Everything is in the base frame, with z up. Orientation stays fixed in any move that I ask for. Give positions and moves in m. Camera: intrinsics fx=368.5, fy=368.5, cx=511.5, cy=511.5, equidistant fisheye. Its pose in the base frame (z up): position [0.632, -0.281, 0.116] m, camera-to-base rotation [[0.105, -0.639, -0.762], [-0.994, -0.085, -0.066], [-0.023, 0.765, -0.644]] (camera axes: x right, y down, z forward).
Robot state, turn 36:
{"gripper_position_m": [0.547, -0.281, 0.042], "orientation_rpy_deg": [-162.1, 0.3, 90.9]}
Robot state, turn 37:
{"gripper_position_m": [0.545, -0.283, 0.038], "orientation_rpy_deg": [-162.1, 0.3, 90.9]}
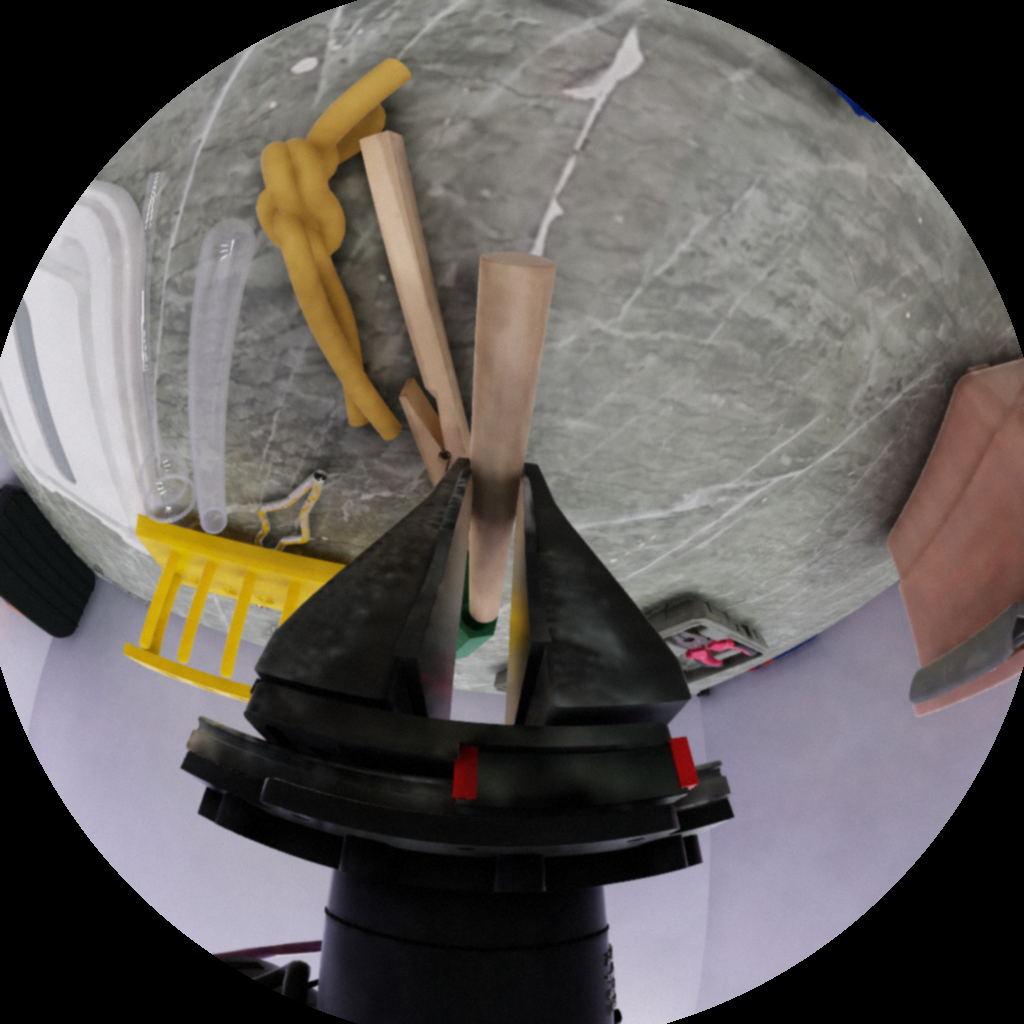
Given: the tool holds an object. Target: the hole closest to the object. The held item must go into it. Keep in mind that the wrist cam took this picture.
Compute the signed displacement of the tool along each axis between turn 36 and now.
[-0.002, -0.002, -0.004]

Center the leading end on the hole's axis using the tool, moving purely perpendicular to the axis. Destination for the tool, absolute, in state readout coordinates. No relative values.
[0.546, -0.281, 0.040]

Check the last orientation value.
[-162.1, 0.3, 90.9]
